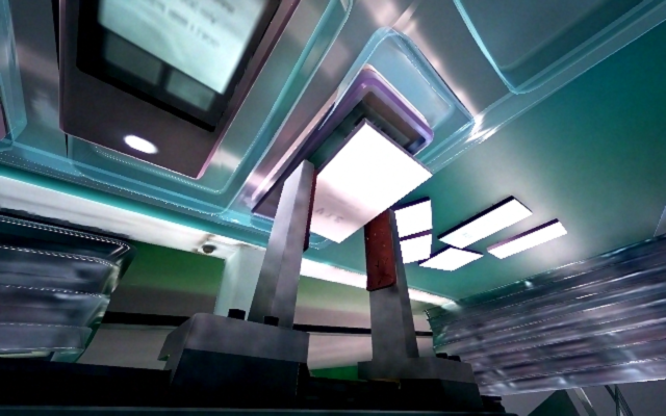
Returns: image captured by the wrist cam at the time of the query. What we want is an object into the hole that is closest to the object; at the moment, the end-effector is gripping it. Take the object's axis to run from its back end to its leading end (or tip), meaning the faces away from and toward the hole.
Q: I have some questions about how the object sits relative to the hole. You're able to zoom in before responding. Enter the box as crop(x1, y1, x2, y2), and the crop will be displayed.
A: crop(170, 0, 450, 280)
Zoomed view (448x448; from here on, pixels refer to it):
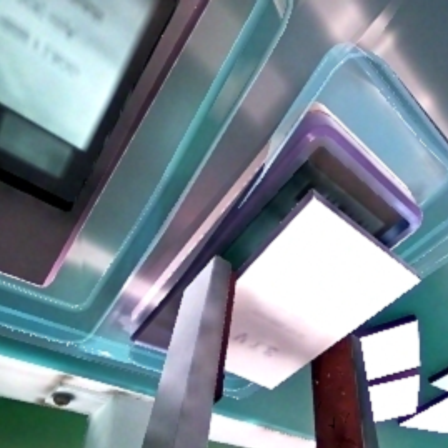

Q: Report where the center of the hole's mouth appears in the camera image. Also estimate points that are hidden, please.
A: [289, 263]

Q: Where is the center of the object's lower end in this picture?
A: [286, 307]

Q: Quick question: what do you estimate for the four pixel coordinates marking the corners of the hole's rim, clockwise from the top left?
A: [320, 142], [413, 224], [271, 336], [179, 299]

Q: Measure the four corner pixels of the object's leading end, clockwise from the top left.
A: [311, 187], [416, 270], [270, 379], [175, 338]

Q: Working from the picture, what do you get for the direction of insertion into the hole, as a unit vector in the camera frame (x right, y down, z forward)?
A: [-0.13, -0.79, 0.60]

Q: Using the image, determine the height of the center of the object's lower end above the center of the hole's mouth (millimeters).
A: 17.1 mm

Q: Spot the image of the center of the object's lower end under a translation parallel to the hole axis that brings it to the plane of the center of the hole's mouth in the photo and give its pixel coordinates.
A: [278, 269]

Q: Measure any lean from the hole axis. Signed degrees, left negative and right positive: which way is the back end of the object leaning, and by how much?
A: -4.4°

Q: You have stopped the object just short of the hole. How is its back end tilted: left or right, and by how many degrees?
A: Left, 4.4°

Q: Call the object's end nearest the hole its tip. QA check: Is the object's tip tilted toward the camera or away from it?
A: The tip is tilted 6.3° away from the camera.

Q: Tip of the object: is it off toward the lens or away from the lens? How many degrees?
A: Away from the lens, 6.3°

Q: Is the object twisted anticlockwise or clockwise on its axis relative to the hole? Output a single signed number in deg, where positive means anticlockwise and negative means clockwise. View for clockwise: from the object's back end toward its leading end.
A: 1.7

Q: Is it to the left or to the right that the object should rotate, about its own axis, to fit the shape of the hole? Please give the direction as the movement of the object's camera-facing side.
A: Right

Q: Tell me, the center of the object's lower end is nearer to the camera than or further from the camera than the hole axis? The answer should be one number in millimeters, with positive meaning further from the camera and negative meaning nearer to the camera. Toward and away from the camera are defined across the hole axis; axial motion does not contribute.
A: 1.0

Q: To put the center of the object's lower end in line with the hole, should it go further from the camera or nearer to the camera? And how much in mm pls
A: Nearer, 1.0 mm

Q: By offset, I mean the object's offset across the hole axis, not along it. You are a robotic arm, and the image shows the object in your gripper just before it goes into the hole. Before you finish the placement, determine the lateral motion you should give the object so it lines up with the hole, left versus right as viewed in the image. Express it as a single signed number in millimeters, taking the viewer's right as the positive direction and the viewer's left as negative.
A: +4.3 mm

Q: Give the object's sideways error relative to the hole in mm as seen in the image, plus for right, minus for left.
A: -4.3 mm
